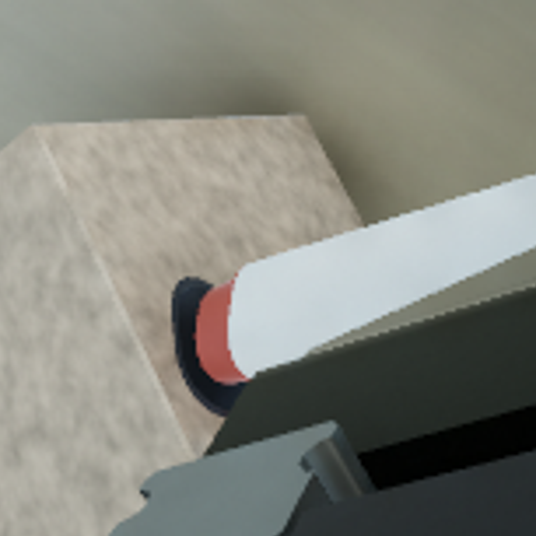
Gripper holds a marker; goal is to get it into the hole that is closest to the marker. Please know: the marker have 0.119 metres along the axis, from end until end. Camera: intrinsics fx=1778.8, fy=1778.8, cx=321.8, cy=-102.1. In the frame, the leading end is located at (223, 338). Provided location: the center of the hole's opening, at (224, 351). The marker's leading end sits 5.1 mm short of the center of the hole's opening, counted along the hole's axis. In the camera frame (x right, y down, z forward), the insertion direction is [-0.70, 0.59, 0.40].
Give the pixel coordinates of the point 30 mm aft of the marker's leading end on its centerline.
(452, 273)
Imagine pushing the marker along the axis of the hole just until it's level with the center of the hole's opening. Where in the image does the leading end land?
(190, 362)
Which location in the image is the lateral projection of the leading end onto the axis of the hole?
(256, 328)
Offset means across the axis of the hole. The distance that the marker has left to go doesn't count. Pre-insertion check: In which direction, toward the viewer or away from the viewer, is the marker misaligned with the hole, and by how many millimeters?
Toward the viewer, 6.2 mm
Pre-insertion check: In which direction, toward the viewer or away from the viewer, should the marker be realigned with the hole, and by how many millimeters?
Away from the viewer, 6.2 mm
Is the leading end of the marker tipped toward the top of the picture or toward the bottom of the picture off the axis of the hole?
up
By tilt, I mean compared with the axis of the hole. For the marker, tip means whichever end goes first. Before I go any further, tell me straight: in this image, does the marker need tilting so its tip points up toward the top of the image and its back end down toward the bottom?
No
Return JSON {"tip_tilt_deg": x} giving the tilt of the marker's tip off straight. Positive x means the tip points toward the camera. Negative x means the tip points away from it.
{"tip_tilt_deg": -9}
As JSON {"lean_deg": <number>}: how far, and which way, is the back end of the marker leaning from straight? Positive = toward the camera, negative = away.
{"lean_deg": 9}
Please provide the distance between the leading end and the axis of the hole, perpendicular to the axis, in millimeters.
6.3 mm
